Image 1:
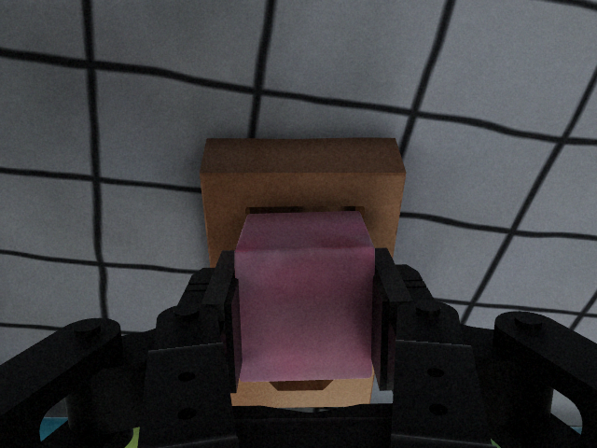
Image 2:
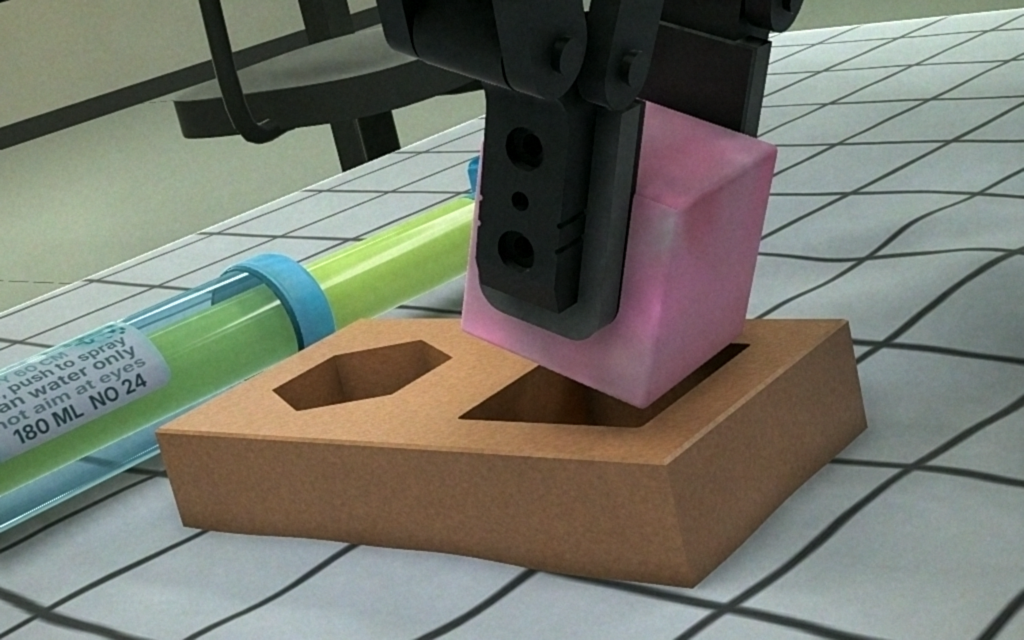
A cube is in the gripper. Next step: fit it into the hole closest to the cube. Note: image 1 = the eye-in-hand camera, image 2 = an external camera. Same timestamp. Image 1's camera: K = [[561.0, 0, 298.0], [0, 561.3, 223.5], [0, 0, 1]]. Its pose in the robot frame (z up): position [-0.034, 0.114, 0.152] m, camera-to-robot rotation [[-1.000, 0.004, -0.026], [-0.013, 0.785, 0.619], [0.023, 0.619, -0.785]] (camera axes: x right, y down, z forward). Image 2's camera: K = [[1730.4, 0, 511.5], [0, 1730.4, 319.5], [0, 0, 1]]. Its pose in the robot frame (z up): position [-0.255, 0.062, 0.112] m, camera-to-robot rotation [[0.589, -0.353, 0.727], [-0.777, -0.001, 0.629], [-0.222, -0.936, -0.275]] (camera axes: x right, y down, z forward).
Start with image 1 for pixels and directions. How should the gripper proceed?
Swing the cube's rear end 22 degrees away from the camera, pivoting on its leading end. Move the cube 1.7 mm away from the camera. Then guide it straight in.
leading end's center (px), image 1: [304, 268]
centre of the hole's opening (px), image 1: [303, 254]
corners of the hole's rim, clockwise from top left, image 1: [244, 206], [365, 206], [355, 295], [249, 296]
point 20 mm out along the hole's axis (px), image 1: [305, 300]
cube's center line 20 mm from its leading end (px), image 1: [305, 294]
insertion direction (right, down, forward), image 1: [-0.02, -0.62, 0.79]
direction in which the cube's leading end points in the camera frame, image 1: [-0.01, -0.28, 0.96]
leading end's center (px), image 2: [603, 333]
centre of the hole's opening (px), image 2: [605, 380]
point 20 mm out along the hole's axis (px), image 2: [579, 267]
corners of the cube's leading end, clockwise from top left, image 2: [457, 331], [568, 265], [745, 335], [643, 412]
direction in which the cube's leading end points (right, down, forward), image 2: [-0.10, 0.87, 0.48]
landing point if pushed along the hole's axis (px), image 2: [614, 380]
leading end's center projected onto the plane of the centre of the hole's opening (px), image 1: [303, 249]
